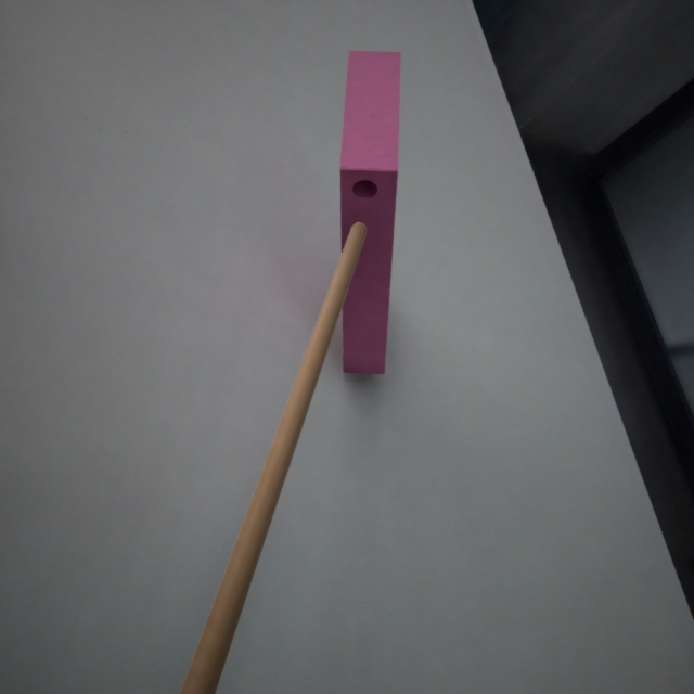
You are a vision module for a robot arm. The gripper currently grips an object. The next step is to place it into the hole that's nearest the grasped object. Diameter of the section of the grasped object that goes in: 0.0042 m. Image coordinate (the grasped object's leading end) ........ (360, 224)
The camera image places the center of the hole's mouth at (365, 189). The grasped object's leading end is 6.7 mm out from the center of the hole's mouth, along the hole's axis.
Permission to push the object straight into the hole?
No. Swing the object's tail end 13° right and 4° towards the camera, pivoting on its leading end. Shift the object 5.0 mm towards the camera. Then slide it straight in.
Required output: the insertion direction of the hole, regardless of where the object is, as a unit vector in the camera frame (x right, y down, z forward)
[0.05, -0.84, 0.55]
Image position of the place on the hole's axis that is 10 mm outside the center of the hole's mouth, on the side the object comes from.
(363, 221)
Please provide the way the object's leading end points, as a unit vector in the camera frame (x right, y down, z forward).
[0.27, -0.84, 0.48]
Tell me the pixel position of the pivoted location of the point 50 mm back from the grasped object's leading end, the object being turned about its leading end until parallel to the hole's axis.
(350, 411)
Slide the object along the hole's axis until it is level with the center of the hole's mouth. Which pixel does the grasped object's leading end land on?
(362, 203)
